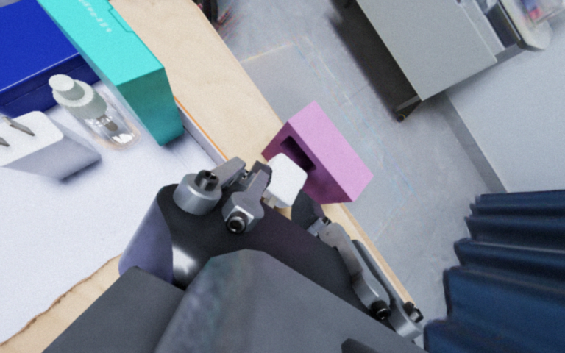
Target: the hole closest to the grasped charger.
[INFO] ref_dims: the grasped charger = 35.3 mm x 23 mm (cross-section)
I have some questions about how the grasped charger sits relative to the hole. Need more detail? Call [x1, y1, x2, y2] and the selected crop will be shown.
[230, 110, 340, 220]
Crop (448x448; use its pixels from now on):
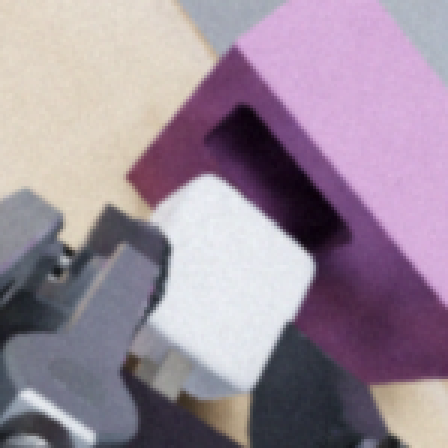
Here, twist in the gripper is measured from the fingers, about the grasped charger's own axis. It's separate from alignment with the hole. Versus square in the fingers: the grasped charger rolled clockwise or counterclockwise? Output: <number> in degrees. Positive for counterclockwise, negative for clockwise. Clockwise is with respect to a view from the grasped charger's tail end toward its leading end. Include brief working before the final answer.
Across its leading end, its midline runs from (191, 183) to (291, 266)
Square in the fingers, that would run from (187, 186) to (295, 264)
So it's rolled about 7° clockwise
Answer: -7
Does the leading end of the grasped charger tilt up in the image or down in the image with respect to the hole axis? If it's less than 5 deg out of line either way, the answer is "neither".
up
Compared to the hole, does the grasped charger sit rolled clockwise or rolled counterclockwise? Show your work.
Across its leading end, its midline runs from (191, 183) to (291, 266)
Matched to the hole, that would run from (188, 185) to (294, 265)
So it's rolled about 5° clockwise
Answer: clockwise
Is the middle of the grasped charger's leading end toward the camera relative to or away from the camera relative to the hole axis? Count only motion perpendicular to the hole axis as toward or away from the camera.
away
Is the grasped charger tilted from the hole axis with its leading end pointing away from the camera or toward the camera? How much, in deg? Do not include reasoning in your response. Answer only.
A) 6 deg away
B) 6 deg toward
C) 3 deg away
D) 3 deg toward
A
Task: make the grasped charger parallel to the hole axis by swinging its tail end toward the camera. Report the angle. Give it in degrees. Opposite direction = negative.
-6
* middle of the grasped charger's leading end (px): (242, 226)
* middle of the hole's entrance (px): (274, 187)
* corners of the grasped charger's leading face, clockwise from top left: (169, 198), (215, 167), (319, 255), (265, 276)
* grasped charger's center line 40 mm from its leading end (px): (163, 368)
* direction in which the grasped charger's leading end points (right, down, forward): [0.43, -0.77, 0.47]
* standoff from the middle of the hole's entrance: 7.0 mm
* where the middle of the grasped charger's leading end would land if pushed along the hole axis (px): (261, 208)
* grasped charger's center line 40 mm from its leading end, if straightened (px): (118, 338)
